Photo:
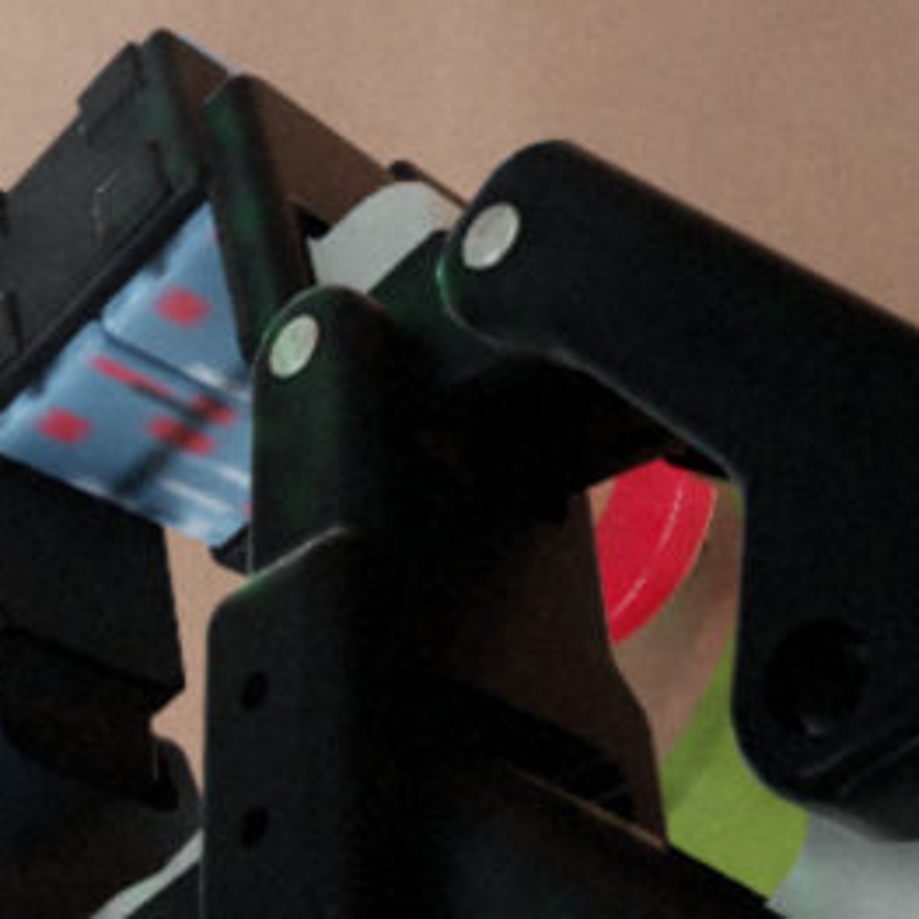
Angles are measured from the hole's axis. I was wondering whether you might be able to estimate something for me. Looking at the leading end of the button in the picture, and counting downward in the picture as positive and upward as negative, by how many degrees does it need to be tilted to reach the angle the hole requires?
+4°

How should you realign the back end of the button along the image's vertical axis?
Tilt it up

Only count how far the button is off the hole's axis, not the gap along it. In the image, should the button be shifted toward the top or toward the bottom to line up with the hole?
Toward the bottom

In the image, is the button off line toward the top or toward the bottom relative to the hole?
Toward the top

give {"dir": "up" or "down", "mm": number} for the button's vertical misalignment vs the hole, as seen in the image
{"dir": "up", "mm": 15.9}

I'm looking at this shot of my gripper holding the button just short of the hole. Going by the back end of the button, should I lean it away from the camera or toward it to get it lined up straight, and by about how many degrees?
Away from the camera, 19°

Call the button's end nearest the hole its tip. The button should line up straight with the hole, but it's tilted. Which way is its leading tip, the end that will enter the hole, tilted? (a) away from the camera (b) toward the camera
a

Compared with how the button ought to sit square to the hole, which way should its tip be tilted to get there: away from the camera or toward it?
Toward it
